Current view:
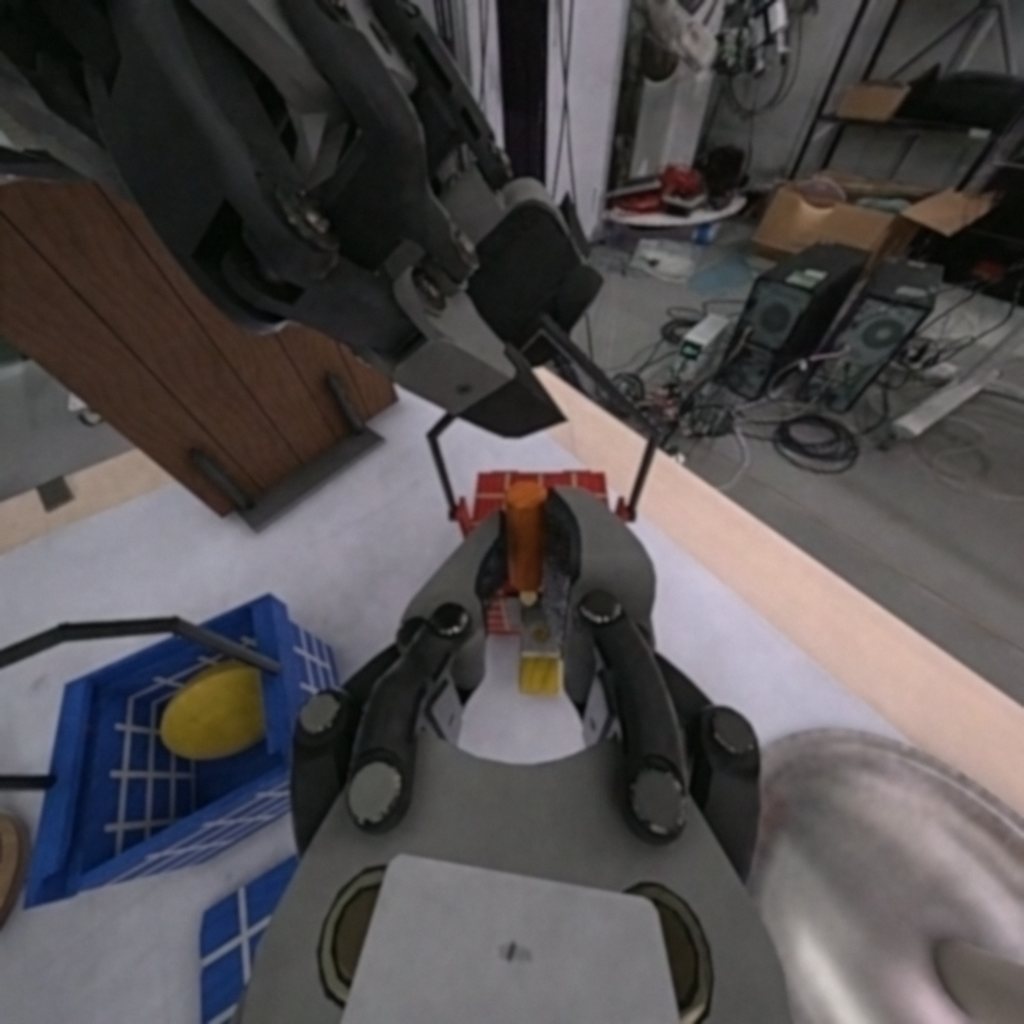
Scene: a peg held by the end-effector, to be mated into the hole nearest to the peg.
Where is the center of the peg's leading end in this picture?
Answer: (528, 601)
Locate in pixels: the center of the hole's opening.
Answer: (540, 632)
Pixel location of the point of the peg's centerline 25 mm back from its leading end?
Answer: (527, 563)
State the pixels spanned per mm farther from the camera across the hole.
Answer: 2.2
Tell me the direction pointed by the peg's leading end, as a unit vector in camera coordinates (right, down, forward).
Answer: [0.05, 0.74, 0.67]
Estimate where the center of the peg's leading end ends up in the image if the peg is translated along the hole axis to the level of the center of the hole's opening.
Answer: (529, 618)
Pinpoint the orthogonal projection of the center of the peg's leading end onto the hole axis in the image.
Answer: (540, 616)
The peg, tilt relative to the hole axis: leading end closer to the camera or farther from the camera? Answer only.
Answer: Closer
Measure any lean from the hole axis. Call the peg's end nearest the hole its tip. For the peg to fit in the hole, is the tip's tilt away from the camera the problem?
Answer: No
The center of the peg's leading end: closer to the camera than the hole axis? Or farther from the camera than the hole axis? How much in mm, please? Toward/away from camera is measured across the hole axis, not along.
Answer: 6.3 mm farther
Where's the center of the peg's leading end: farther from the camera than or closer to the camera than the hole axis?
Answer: Farther
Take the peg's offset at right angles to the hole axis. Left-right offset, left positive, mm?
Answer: 4.6 mm
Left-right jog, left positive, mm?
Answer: -4.6 mm
